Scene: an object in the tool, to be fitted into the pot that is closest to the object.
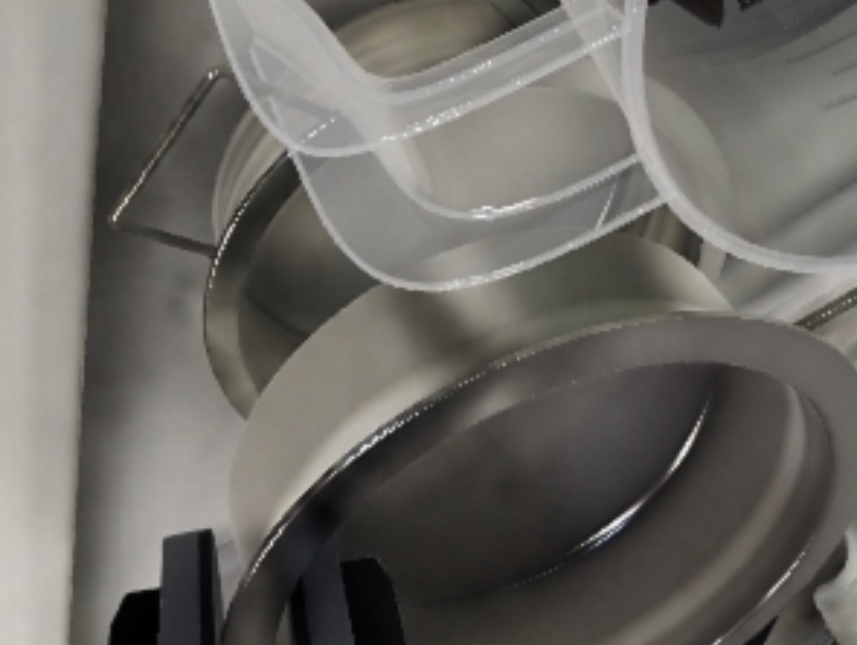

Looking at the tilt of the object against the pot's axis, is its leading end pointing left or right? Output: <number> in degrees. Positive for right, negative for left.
-5
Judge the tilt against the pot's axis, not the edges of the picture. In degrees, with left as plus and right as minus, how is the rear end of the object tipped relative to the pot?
-5°
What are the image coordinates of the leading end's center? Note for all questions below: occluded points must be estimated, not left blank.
(485, 439)
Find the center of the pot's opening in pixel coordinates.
(477, 300)
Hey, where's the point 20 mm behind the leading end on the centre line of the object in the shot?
(536, 535)
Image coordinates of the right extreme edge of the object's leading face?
(719, 321)
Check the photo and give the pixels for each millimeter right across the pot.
5.6
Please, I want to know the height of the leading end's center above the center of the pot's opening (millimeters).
30.5
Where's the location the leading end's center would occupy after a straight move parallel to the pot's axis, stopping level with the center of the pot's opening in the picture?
(433, 314)
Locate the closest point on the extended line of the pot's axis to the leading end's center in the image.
(533, 423)
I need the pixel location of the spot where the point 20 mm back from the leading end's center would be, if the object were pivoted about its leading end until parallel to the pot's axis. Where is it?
(526, 540)
